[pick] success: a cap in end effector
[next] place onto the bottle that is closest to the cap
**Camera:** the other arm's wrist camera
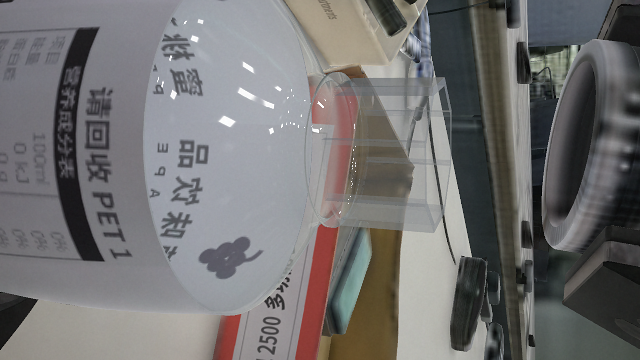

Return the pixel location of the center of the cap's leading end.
(568, 145)
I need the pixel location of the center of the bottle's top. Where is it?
(440, 155)
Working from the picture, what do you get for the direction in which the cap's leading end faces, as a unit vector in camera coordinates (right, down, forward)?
[-0.97, -0.16, 0.16]
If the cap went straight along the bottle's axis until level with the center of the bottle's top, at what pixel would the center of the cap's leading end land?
(437, 142)
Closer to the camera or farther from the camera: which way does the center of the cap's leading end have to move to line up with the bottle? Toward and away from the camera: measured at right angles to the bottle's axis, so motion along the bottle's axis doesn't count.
farther
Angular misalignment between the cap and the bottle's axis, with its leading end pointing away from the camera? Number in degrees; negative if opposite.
-12
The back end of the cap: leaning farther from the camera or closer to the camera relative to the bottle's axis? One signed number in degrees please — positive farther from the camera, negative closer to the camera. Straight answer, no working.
12
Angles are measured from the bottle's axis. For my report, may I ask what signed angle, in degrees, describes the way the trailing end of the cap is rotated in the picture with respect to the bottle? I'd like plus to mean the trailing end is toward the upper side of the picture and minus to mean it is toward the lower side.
-7°
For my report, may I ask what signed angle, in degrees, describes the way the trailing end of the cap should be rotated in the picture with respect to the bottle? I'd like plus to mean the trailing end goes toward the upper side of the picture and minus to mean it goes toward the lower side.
+7°
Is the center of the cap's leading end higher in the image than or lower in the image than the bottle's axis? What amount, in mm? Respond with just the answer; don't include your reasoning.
higher, 2.1 mm
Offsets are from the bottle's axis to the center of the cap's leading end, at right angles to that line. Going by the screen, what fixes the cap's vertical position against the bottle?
Bring it lower
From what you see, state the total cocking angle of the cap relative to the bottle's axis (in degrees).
14°
